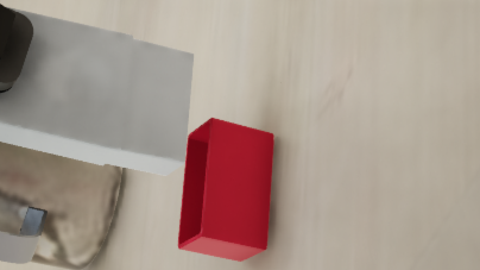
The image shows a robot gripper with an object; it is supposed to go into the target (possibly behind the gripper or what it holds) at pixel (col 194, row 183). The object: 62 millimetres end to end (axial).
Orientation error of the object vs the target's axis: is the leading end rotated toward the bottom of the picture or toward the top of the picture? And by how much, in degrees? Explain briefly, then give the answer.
Leading end at [179, 114]
30 mm back along its center line: [82, 92]
If it were straight, that would be at [83, 89]
The difference has a component of 2.9 px toward the bottom of the picture
At about 3.52 px/mm, that's 2.9 / 3.52 = 0.8 mm
Its back end leans asin(0.8 / 30) = 2° that way, so its leading end points toward the top of the picture
Answer: Up, 2 degrees

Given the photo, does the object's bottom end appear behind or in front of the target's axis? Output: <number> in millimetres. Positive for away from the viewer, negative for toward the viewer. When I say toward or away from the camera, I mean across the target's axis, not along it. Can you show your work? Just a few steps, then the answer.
Leading end at [179, 114], target at [194, 183]
Gap along the axis ≈ 8.9 mm
Pushed straight in, it lands at [206, 121]
Its miss has a component of 2.5 px away from the viewer
Scale that way ≈ 1.24 px/mm
Offset = 2.5 / 1.24 = 2.0 mm
Answer: 2.0

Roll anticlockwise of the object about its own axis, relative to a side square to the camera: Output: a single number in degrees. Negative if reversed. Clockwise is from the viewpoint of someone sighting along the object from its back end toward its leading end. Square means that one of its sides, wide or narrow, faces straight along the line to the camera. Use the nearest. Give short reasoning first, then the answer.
Across its leading end, its midline runs from [175, 170] to [184, 61]
Square to the camera, that would run from [166, 171] to [192, 57]
So it's rolled about 22° anticlockwise
Answer: 22

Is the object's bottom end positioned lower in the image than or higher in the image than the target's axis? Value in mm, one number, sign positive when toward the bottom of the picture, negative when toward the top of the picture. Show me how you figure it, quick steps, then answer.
Leading end at [179, 114], target at [194, 183]
Gap along the axis ≈ 8.9 mm
Pushed straight in, it lands at [206, 121]
Its miss has a component of 62.4 px toward the top of the picture
Scale that way ≈ 3.36 px/mm
Offset = 62.4 / 3.36 = 18.6 mm
Answer: -18.6
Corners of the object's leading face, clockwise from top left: [174, 69], [194, 52], [185, 163], [165, 176]
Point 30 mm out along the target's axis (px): [99, 160]
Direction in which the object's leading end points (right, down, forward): [0.89, 0.19, 0.41]
